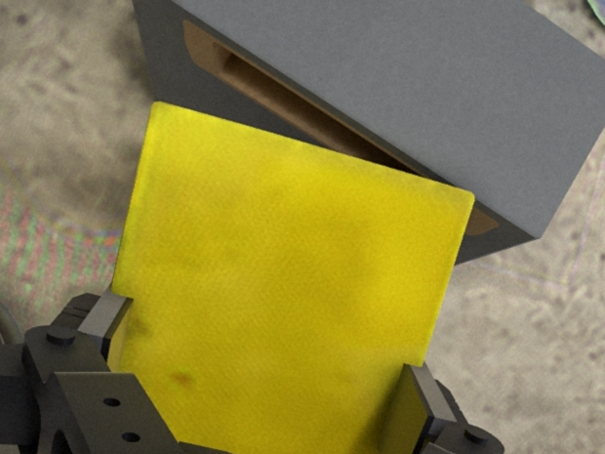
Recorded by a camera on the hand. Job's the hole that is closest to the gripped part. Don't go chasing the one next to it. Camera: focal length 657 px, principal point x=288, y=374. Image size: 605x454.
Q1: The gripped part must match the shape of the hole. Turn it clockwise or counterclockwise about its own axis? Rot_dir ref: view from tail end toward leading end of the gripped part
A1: Counterclockwise

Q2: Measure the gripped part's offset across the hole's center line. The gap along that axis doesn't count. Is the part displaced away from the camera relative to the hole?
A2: No

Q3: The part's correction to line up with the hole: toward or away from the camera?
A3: Away

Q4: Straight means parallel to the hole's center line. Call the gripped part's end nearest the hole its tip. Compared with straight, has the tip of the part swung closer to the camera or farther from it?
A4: closer
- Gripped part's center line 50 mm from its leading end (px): x=263, y=354
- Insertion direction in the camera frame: [0.50, -0.86, 0.02]
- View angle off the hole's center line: 70°
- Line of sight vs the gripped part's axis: 85°
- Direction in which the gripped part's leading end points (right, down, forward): [0.26, -0.93, -0.24]
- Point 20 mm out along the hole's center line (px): x=301, y=204
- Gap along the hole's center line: 13 mm
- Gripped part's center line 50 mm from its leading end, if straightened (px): x=208, y=337
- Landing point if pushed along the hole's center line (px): x=346, y=102
